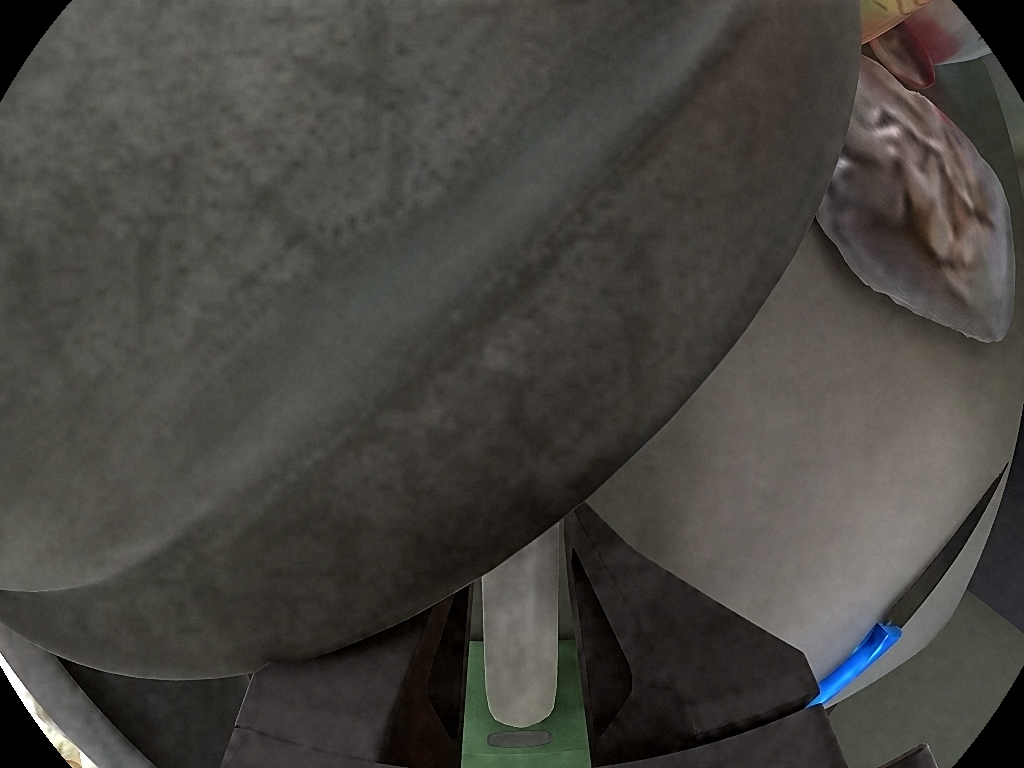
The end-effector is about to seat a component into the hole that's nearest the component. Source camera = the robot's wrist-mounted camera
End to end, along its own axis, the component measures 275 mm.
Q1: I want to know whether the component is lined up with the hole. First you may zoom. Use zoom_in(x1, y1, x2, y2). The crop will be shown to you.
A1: zoom_in(400, 510, 650, 760)
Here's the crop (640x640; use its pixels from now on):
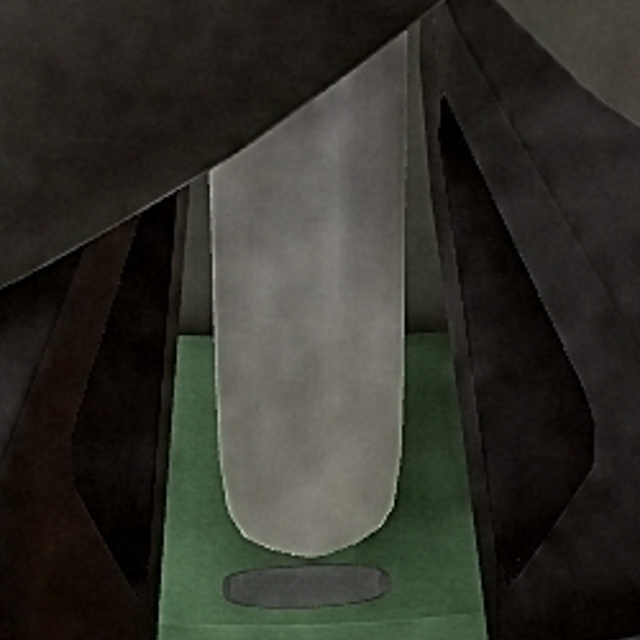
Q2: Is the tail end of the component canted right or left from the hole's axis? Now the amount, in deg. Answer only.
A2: Left, 3.0 degrees
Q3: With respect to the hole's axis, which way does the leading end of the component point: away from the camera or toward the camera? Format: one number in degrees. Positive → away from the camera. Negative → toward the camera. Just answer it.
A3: 1.2
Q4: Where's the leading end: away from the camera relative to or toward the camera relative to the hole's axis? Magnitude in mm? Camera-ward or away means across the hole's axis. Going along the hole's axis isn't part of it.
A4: Toward, 0.2 mm
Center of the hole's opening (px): (307, 586)
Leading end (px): (311, 537)
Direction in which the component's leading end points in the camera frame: [0.02, 0.98, 0.19]
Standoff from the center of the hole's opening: 18.3 mm
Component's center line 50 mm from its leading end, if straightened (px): (331, 347)
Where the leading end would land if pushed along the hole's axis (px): (306, 587)
